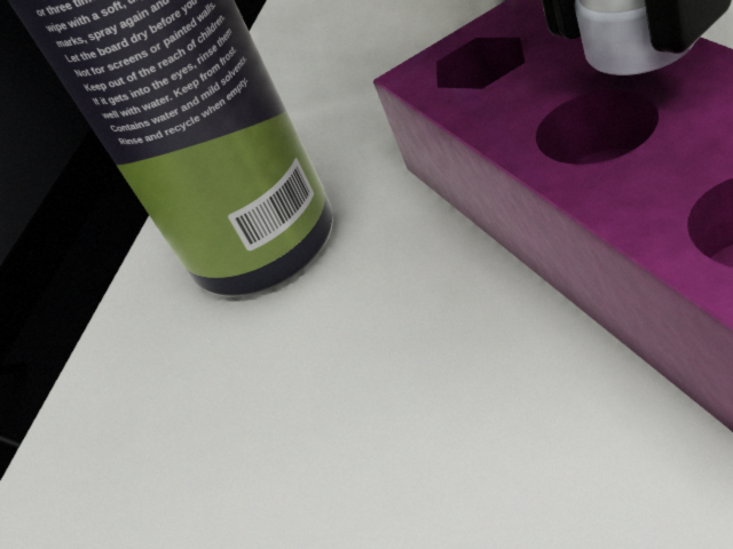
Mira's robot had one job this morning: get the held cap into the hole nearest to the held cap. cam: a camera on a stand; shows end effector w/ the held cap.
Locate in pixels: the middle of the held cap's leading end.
x=640, y=44
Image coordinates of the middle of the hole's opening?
x=595, y=125
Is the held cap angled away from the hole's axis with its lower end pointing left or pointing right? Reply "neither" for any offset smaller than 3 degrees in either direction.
neither
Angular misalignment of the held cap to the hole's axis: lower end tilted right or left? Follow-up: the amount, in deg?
right, 0.6 degrees
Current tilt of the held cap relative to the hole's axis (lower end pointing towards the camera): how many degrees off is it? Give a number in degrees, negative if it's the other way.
0.0
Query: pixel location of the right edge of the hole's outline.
x=658, y=112
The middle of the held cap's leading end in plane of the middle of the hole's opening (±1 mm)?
no
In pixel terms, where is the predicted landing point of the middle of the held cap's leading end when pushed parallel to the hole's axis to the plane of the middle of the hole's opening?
x=648, y=94
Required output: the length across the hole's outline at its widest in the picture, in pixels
125 px
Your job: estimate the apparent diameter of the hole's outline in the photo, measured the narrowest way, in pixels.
70 px
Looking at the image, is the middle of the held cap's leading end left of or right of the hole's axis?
right
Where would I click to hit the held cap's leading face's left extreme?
x=585, y=57
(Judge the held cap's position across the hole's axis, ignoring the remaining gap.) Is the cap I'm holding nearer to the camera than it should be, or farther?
It's farther than it should be.
